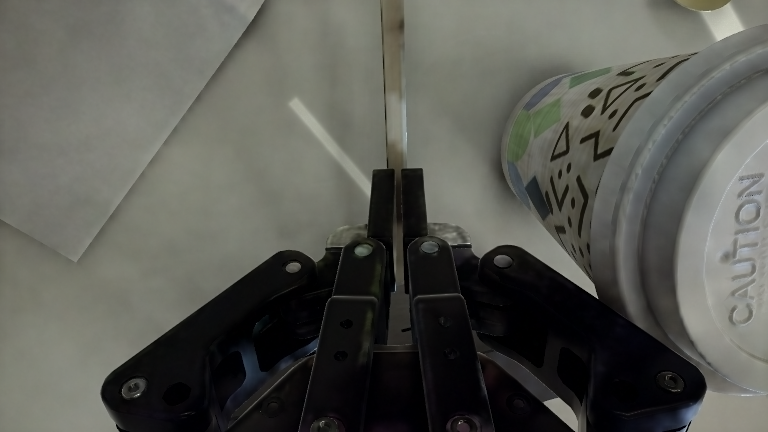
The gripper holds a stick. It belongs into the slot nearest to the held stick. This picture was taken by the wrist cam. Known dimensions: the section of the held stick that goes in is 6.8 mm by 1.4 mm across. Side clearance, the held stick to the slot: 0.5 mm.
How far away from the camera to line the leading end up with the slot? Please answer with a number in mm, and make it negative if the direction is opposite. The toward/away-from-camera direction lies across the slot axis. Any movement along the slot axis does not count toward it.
-2.0
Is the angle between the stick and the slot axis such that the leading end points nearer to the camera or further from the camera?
further
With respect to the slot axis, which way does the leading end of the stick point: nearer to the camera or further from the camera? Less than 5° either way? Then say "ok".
further
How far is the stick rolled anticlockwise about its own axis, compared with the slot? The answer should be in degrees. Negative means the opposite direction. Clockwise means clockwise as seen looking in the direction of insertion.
9.4
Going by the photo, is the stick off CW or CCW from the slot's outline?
It's off 9.4° CCW.
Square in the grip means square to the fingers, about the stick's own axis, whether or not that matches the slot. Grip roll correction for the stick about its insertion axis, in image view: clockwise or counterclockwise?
clockwise
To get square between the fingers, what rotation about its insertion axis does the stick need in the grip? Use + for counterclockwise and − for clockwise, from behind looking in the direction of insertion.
-21.5°
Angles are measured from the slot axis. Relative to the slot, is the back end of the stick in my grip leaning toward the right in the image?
Yes
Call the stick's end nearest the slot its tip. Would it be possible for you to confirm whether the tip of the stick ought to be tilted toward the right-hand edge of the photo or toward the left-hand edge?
It ought to be tilted toward the right-hand edge.
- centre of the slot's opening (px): (412, 328)
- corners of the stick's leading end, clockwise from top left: (390, 281), (408, 278), (410, 280), (392, 283)
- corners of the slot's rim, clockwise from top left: (400, 329), (421, 324), (423, 327), (402, 332)
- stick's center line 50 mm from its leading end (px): (396, 143)
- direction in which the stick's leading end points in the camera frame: [0.04, 0.92, 0.39]
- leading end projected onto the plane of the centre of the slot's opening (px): (409, 326)
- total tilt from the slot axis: 10.3°
